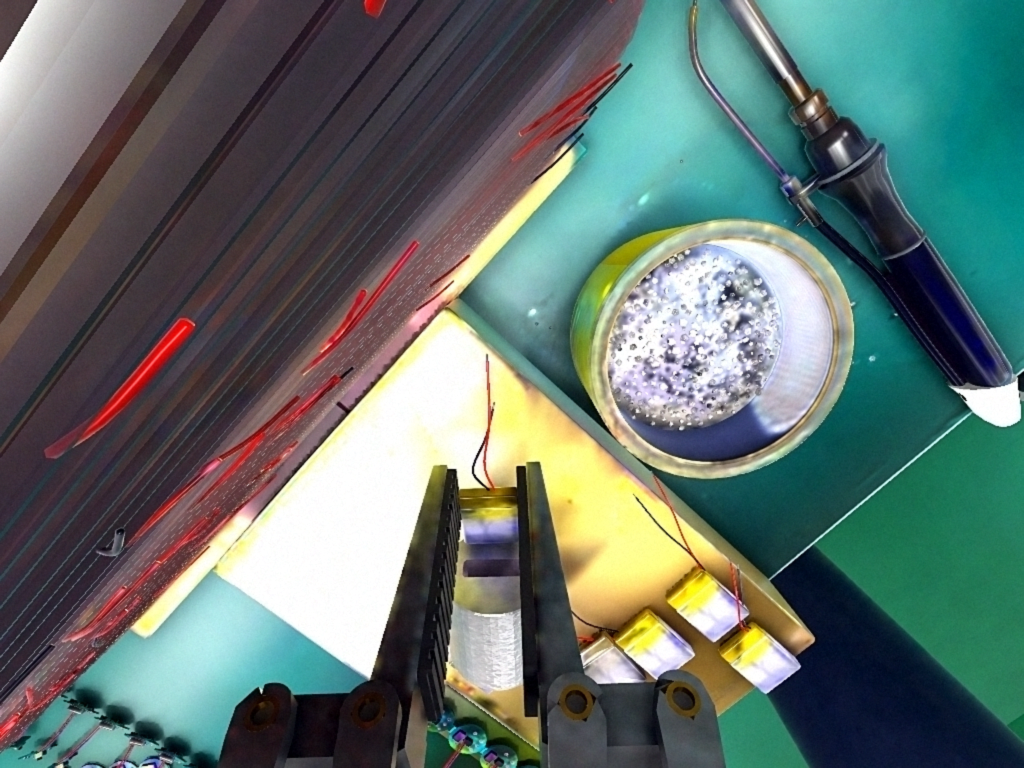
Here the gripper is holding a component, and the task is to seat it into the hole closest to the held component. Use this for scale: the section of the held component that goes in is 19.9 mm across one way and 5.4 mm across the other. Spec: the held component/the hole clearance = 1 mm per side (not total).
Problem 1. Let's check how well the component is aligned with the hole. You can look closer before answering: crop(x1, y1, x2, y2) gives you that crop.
crop(380, 330, 650, 600)
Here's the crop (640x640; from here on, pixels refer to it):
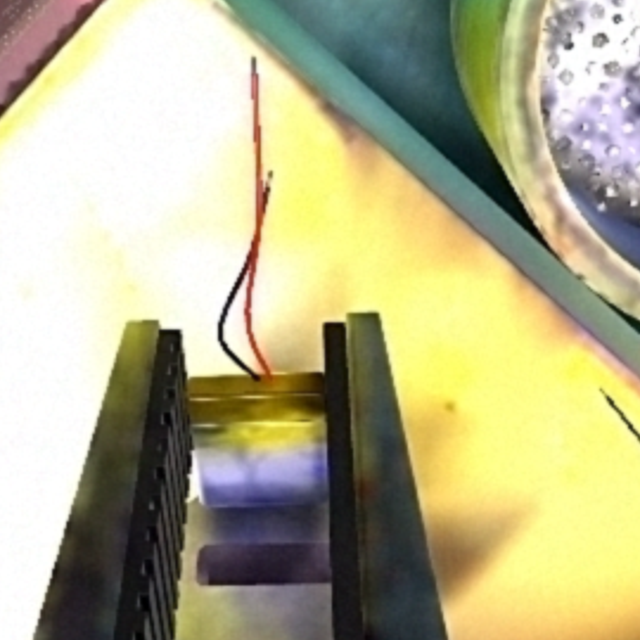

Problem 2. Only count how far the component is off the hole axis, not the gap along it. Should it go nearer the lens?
Yes

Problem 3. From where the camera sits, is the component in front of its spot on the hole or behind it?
behind

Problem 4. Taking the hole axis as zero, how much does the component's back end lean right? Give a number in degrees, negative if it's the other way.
-1

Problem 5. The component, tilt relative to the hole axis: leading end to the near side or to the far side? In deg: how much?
17 deg to the far side

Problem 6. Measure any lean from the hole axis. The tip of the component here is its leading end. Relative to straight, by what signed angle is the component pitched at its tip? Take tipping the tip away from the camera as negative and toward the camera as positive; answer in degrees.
-17°
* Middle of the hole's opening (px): [273, 563]
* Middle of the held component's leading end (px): [266, 491]
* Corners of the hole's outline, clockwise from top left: [198, 545], [349, 542], [350, 583], [194, 586]
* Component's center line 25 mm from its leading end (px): [257, 400]
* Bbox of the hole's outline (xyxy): [194, 542, 350, 586]
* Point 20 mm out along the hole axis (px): [267, 457]
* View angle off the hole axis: 42 deg
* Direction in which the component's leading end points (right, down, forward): [0.02, 0.72, 0.69]
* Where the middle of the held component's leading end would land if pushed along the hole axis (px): [267, 500]
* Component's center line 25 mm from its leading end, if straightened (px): [259, 359]
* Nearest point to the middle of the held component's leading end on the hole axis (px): [272, 555]
